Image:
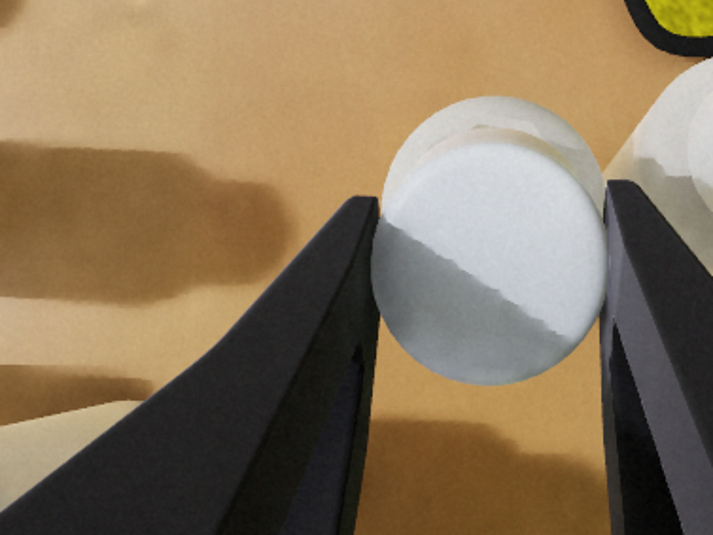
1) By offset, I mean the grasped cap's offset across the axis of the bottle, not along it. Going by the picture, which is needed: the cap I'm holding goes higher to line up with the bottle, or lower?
higher
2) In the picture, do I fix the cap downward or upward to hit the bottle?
Fix it upward in the picture.
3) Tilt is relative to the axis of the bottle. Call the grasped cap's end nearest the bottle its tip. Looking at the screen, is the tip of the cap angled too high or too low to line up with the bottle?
Too high
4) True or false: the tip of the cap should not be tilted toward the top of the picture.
True
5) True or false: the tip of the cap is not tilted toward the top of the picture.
False
